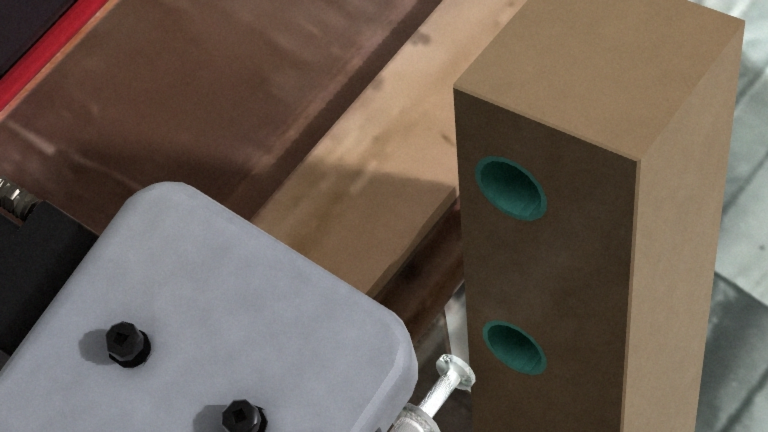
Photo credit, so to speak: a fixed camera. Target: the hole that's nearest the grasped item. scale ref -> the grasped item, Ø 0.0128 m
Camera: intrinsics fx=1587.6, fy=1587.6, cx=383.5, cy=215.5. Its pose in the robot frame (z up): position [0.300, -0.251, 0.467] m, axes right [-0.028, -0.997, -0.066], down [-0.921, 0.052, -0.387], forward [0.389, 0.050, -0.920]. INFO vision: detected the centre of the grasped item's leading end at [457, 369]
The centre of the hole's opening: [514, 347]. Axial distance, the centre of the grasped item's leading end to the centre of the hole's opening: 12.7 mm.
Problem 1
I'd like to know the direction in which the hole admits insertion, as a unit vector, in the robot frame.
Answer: [0.78, -0.56, -0.27]

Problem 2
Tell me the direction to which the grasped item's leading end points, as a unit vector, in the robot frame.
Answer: [0.78, -0.56, -0.28]

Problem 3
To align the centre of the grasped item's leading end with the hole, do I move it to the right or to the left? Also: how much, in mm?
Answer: right, 7.5 mm

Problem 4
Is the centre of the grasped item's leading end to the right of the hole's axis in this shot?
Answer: no

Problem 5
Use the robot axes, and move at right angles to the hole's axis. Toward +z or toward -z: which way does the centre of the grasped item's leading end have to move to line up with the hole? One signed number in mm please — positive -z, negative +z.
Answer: -0.6
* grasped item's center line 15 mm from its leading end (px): [422, 415]
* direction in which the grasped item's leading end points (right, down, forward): [0.56, -0.64, 0.53]
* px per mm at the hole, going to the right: 4.3
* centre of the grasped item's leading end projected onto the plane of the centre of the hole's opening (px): [486, 332]
